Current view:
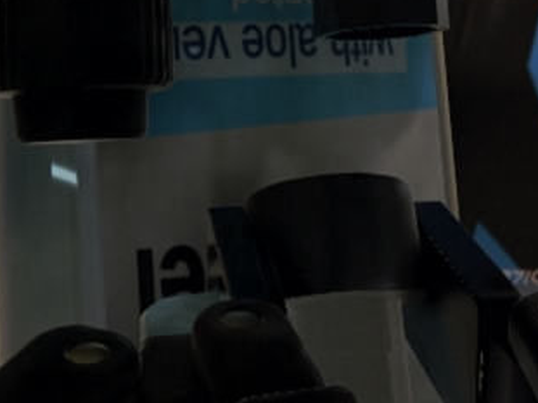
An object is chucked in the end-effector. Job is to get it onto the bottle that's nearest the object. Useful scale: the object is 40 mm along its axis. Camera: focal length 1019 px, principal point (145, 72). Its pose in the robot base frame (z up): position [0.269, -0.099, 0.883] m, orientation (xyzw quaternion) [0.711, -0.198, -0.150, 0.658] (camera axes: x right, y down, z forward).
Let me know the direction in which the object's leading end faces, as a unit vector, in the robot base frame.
[-0.14, -0.24, -0.96]

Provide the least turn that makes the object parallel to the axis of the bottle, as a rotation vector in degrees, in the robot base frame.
[14, -8, 0]

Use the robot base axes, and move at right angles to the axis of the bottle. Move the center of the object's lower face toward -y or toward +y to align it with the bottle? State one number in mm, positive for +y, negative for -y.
-3

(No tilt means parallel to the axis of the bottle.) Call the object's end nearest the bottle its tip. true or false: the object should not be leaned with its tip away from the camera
true

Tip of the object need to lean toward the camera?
Yes

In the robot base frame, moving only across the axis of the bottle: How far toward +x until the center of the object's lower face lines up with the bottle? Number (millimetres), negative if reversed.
10

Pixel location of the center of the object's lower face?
(326, 193)

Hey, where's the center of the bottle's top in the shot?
(381, 33)

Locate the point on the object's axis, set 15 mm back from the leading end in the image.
(338, 289)

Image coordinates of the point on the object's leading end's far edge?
(331, 211)

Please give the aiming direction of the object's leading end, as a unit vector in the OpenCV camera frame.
[-0.06, -0.93, 0.36]

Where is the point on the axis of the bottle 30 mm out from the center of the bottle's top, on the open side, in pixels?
(395, 225)

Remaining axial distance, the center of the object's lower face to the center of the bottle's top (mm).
25 mm

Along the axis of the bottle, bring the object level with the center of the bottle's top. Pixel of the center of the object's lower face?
(316, 38)
